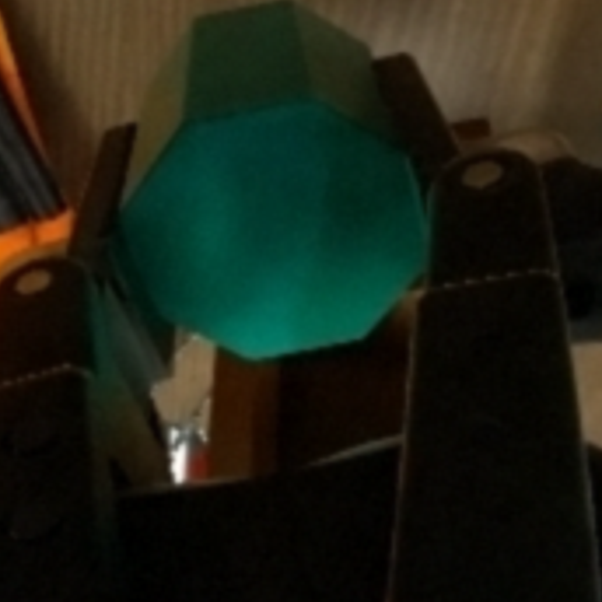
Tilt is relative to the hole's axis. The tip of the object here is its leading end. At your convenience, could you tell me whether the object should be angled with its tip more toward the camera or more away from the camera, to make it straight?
Away

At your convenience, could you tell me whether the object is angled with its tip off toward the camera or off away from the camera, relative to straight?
Toward

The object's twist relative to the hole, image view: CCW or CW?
CCW

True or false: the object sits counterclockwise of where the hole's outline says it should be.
True.

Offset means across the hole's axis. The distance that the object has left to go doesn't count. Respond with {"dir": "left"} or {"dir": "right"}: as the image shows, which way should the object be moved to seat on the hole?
{"dir": "right"}

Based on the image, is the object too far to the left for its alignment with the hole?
Yes
